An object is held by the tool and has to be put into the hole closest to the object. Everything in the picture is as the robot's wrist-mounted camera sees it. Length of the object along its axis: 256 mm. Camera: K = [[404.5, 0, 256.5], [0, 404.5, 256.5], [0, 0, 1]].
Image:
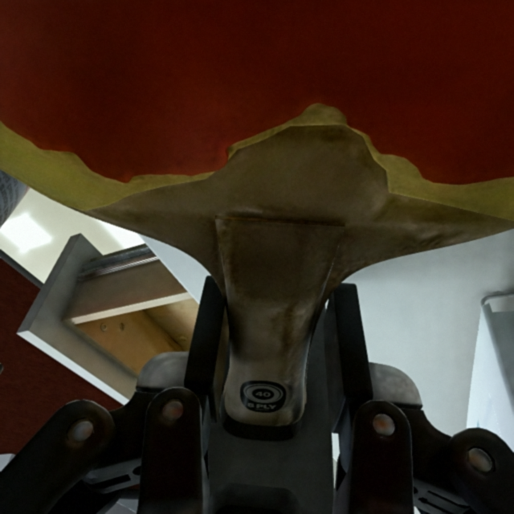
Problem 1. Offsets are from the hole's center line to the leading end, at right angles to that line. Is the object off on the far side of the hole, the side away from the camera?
Yes
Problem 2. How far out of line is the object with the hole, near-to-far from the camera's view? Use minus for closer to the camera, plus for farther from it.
+4 mm
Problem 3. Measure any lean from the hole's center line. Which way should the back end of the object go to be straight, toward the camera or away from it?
Away from the camera, by 1.8°.
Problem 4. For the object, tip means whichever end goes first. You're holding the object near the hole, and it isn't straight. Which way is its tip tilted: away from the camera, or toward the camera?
away
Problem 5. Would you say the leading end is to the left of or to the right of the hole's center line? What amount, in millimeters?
0 mm
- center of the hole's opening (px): (261, 406)
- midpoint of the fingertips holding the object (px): (278, 298)
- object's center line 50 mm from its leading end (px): (272, 332)
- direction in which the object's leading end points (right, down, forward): [-0.04, 0.65, 0.75]
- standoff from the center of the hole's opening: 2 mm
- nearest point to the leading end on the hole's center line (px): (262, 404)
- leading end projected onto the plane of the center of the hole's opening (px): (264, 398)
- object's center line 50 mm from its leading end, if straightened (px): (275, 328)
